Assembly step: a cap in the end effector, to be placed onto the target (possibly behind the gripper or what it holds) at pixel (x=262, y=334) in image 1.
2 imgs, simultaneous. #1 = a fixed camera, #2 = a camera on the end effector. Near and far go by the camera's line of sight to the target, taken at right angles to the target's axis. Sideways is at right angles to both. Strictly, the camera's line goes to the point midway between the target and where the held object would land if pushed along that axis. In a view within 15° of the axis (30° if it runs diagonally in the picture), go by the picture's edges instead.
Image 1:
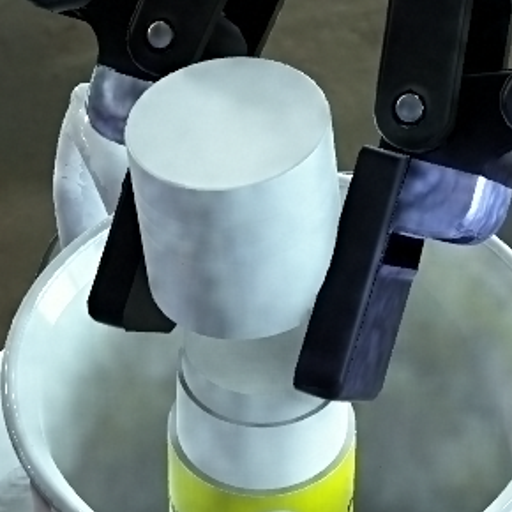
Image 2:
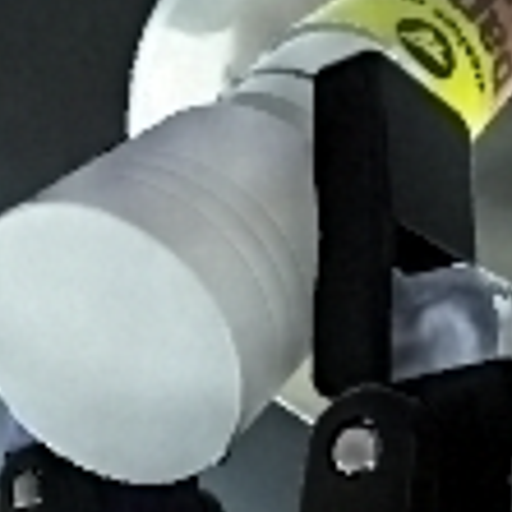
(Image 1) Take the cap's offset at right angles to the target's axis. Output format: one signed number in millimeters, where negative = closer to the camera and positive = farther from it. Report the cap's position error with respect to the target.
2.0
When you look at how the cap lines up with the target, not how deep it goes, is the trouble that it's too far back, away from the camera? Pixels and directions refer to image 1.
Yes
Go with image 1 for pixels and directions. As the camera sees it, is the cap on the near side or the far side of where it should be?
the far side
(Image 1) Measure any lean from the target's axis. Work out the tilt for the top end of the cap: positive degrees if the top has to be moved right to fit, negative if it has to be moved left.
+6°
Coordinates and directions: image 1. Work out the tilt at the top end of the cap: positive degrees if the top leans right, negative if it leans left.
-6°
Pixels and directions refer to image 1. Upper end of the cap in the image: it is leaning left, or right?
left
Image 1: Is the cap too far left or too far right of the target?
left
